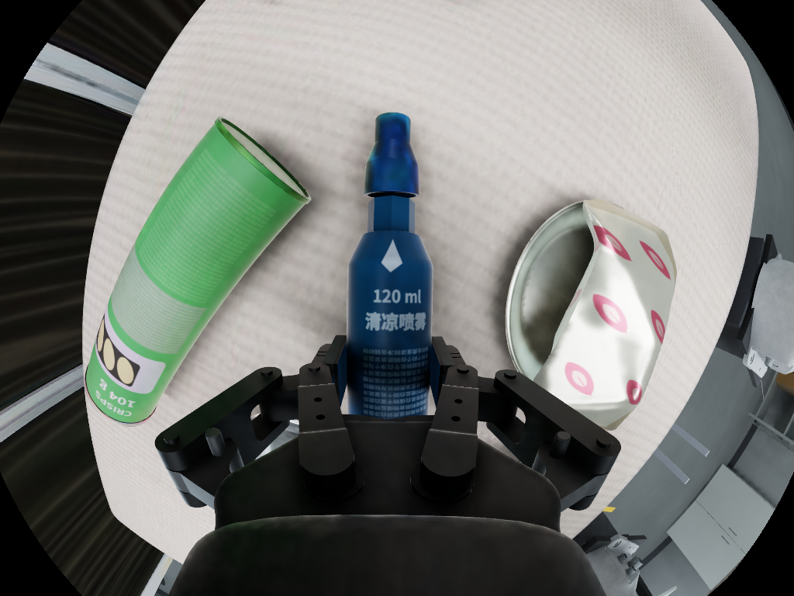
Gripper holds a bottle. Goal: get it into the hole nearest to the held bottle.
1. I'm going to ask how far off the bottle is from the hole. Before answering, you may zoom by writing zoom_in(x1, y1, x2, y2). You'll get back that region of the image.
zoom_in(280, 130, 530, 380)
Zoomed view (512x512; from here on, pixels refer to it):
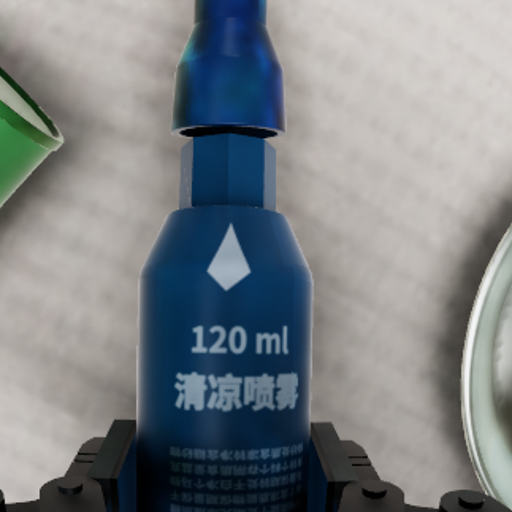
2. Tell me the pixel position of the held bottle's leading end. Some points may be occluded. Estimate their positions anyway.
(228, 148)
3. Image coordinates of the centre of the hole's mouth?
(228, 133)
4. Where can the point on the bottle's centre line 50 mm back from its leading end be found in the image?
(224, 350)
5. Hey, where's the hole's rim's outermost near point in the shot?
(228, 126)
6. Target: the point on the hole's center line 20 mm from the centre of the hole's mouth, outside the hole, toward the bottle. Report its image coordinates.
(227, 211)
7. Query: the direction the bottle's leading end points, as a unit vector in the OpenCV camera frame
[0.02, -1.00, -0.01]
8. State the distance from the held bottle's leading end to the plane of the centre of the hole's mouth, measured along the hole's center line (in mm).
4.1 mm
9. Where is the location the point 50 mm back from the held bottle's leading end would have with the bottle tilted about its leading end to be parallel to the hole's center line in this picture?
(226, 345)
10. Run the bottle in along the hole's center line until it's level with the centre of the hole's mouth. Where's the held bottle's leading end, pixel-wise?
(228, 132)
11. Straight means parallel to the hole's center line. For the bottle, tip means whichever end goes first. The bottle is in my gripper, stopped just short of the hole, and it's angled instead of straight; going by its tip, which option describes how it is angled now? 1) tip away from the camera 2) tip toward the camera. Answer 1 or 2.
1
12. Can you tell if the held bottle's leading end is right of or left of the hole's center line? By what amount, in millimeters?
Right, 0.1 mm
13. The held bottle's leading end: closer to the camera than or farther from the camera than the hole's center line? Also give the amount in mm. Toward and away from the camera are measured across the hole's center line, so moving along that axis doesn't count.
Hard to tell from this view: probably between 6.0 mm closer and 7.0 mm farther. I'd look again from closer, or from another side.
